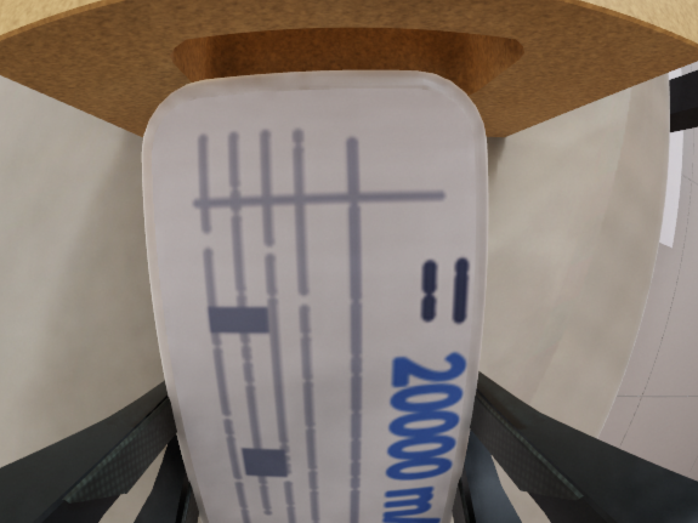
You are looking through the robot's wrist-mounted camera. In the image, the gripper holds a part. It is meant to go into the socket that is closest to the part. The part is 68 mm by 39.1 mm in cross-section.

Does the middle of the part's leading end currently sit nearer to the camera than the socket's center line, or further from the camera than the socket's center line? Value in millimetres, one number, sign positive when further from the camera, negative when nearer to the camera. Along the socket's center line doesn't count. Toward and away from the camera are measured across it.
2

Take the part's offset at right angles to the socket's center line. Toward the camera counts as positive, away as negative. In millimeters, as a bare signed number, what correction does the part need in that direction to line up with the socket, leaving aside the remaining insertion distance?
2

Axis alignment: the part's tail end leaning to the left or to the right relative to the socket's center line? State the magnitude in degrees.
1° left

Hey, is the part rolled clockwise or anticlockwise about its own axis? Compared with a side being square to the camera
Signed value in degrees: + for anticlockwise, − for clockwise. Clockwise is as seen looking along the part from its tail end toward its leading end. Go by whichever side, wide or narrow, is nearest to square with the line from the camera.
2

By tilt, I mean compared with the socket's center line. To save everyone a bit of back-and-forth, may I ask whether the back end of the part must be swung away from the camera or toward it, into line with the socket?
Toward

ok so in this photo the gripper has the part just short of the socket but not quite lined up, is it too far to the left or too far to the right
too far to the left

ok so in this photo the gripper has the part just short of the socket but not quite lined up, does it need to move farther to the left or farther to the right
farther to the right

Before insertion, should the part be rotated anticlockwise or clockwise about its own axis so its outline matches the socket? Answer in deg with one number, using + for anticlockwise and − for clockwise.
-2

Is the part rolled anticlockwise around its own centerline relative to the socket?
Yes
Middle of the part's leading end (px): (312, 87)
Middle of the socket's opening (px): (348, 70)
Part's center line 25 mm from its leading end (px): (315, 200)
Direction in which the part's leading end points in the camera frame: [-0.03, -0.99, -0.11]
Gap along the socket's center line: 3 mm
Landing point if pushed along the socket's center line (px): (311, 76)
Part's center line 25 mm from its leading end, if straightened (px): (316, 200)
